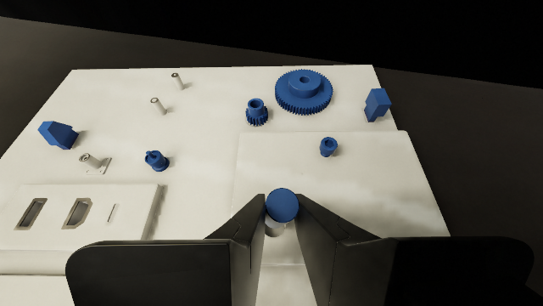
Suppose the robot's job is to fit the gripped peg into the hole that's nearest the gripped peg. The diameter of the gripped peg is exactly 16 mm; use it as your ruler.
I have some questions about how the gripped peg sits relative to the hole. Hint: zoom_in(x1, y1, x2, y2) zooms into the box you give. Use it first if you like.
zoom_in(250, 150, 350, 250)
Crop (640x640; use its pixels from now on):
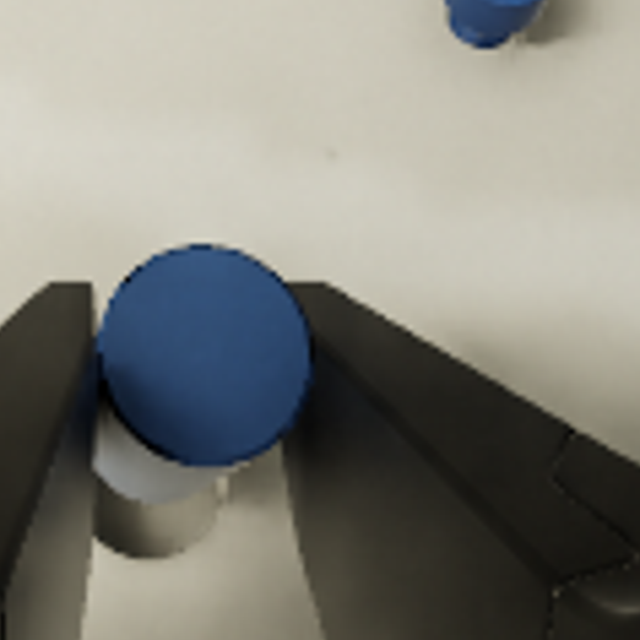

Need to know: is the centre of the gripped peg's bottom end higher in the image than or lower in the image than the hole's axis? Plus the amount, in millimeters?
4.4 mm higher

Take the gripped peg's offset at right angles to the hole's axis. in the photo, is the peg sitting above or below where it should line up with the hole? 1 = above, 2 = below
1

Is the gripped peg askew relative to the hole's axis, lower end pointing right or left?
Left

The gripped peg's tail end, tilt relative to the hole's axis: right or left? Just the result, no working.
Right

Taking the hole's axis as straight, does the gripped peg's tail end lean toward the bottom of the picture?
Yes

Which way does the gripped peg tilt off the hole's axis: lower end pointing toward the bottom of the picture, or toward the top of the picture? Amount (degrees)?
7° up
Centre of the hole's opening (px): (148, 477)
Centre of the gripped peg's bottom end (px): (157, 425)
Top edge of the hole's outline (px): (148, 399)
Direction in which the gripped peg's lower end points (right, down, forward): [-0.06, 0.40, 0.91]

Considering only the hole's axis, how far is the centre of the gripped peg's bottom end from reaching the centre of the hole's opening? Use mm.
Unclear from nearly end-on: probably 0 to 11 mm. A look from the side would help.
